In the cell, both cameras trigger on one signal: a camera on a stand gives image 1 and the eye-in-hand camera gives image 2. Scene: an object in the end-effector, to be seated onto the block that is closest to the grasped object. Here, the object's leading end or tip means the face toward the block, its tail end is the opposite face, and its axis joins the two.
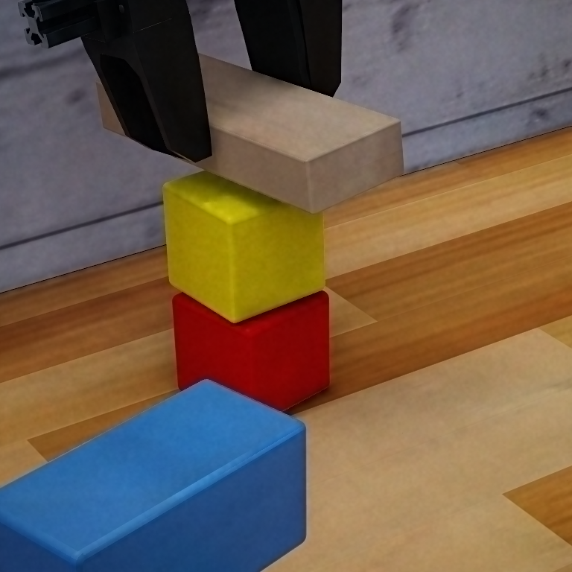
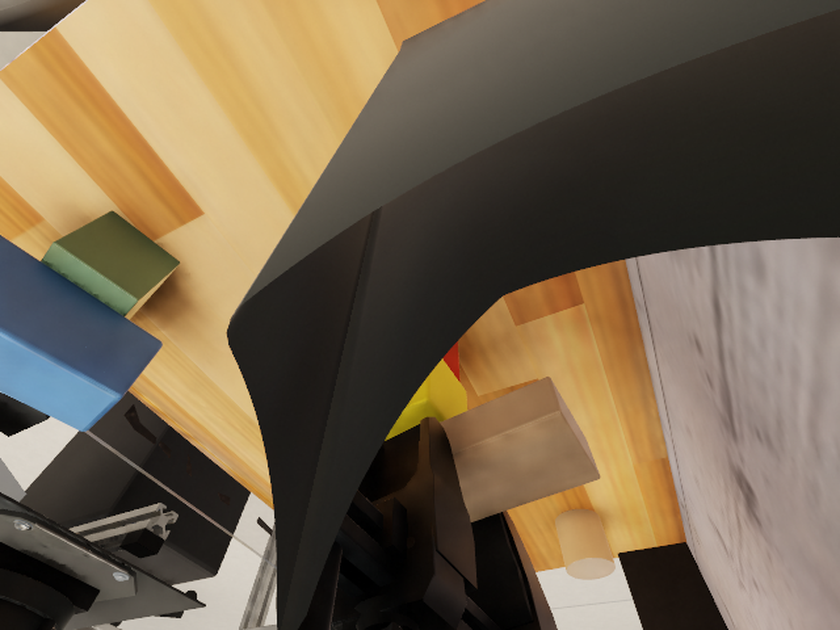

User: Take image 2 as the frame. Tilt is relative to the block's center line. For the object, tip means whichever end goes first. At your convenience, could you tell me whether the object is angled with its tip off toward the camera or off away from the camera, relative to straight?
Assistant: Away

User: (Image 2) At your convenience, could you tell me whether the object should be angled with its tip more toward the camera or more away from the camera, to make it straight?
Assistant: Toward

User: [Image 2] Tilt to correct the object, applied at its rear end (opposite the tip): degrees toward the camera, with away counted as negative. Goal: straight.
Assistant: -5°

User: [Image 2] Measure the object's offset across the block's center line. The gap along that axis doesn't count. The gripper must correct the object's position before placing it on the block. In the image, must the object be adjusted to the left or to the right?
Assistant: To the left

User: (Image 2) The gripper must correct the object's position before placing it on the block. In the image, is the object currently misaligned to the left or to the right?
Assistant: To the right

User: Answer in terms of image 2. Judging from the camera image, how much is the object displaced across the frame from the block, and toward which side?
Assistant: 8.5 mm toward the right

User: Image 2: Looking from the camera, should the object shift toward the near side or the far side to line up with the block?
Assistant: Near side

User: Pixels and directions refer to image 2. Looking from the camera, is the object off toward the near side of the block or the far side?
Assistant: Far side

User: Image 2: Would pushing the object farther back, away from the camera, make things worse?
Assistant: Yes
